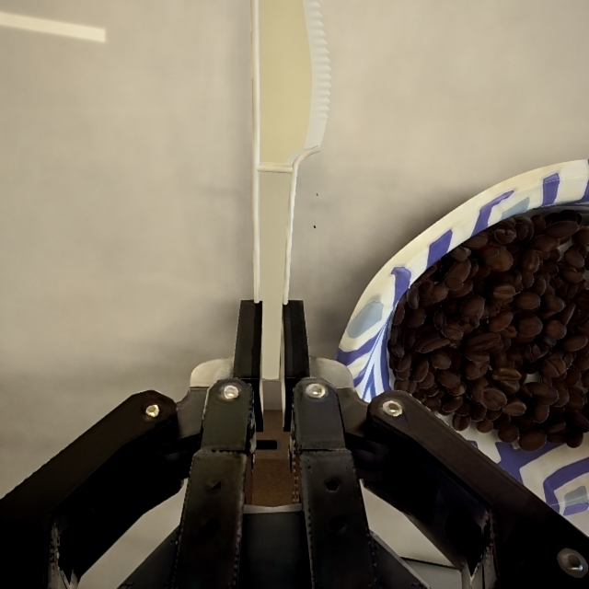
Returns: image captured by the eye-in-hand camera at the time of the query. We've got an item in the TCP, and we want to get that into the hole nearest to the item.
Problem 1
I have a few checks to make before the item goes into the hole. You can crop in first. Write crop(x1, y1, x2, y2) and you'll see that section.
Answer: crop(150, 290, 360, 500)
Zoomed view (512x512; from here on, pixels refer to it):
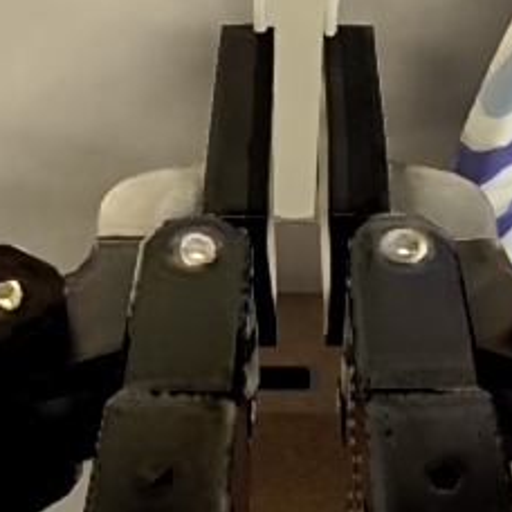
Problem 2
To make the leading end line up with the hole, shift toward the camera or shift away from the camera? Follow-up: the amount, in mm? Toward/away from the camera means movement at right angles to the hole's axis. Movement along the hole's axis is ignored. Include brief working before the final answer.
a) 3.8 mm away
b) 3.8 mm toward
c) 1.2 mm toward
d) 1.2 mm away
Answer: Leading end at (291, 221), hole at (273, 378)
Gap along the axis ≈ 35.0 mm
Pushed straight in, it lands at (282, 395)
Its miss has a component of 17.4 px toward the camera
Scale that way ≈ 4.63 px/mm
Offset = 17.4 / 4.63 = 3.8 mm
Answer: a
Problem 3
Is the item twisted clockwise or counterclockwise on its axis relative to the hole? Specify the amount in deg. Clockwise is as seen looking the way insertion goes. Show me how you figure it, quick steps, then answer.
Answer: Across its leading end, its midline runs from (257, 219) to (324, 224)
Matched to the hole, that would run from (257, 221) to (324, 221)
So it's rolled about 6° clockwise
Answer: 6 degrees clockwise
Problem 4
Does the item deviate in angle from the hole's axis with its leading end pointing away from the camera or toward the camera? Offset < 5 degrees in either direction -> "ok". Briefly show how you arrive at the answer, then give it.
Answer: If it were straight, the item would be seen about 51° from end-on
It's seen about 43° from end-on
Its tail end leans 51 - 43 = 8° toward the camera, so its leading end points away from the camera
Answer: away
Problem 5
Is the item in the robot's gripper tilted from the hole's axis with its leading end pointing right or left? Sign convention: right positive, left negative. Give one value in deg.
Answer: 1
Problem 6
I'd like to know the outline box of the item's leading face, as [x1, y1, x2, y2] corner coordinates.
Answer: [256, 211, 325, 231]
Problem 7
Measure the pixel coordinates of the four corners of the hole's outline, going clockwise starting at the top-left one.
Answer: (236, 366), (310, 366), (311, 389), (235, 389)
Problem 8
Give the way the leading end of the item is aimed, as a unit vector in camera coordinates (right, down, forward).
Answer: [-0.04, 0.79, 0.61]
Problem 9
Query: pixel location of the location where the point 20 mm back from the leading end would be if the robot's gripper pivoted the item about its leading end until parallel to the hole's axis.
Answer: (297, 107)
